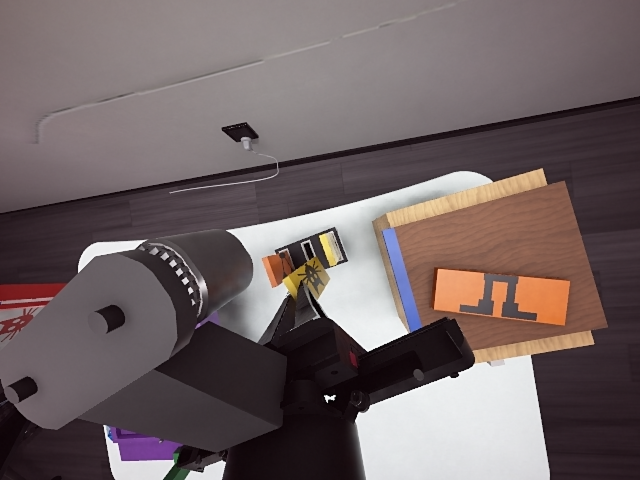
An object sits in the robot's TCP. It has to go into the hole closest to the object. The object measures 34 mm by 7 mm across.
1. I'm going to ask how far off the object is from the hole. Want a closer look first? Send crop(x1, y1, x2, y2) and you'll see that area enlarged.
crop(260, 190, 360, 290)
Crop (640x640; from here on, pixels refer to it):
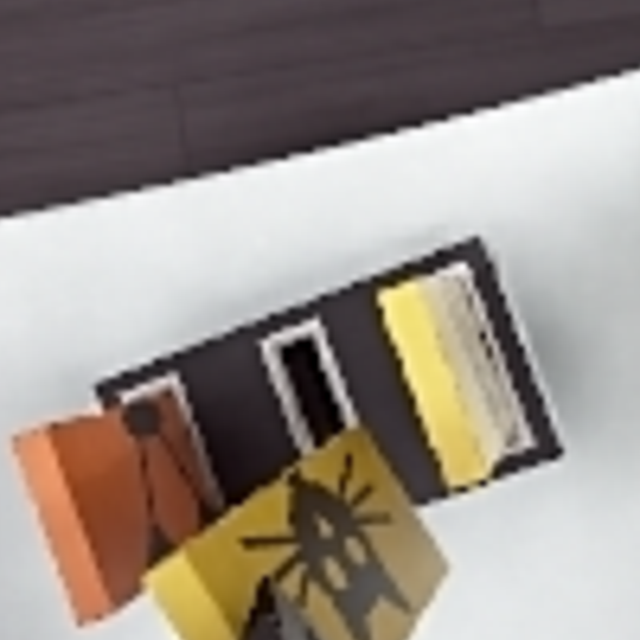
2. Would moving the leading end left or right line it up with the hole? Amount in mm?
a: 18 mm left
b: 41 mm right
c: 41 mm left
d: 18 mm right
a
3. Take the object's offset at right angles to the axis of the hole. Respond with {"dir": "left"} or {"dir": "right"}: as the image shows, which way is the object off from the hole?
{"dir": "right"}
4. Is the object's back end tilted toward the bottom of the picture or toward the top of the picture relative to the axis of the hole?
down
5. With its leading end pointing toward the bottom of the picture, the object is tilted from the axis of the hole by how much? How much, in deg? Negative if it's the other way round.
-4.4
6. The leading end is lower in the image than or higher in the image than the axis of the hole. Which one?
lower
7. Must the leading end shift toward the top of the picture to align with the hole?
yes
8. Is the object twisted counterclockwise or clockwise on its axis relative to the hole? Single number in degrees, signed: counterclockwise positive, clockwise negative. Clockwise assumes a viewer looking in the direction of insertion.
+11.2
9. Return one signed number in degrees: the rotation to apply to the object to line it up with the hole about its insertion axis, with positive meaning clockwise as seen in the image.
11.2
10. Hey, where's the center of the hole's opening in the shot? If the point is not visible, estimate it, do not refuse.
[321, 419]
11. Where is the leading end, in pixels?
[391, 503]
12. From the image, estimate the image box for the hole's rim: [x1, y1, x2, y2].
[268, 329, 375, 509]
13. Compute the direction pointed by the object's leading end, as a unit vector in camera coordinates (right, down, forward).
[0.23, -0.10, 0.97]
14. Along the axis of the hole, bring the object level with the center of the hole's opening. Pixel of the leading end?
[406, 486]
